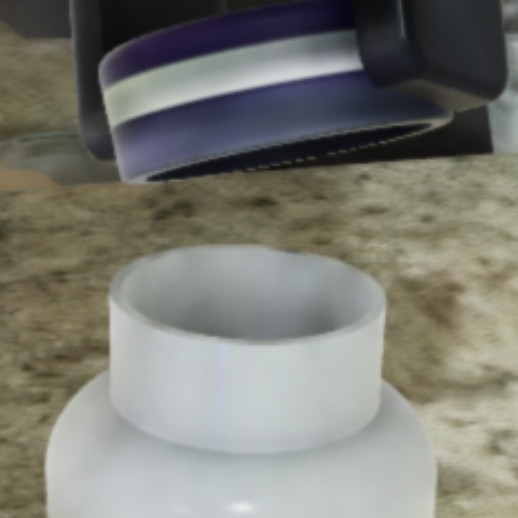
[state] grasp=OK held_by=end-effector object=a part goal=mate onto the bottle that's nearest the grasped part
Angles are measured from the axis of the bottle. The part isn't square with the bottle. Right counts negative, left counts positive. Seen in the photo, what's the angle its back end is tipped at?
14°
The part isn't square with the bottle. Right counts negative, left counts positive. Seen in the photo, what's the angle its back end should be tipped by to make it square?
-14°
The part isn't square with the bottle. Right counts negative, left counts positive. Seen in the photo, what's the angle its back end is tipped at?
14°
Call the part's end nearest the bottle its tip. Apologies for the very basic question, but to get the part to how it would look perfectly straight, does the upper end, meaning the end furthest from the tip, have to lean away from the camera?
No
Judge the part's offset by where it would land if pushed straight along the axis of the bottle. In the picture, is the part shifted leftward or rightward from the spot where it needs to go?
It's shifted rightward.
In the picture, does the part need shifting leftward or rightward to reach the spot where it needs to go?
It needs shifting leftward.
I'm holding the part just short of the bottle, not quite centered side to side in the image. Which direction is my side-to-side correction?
Leftward.
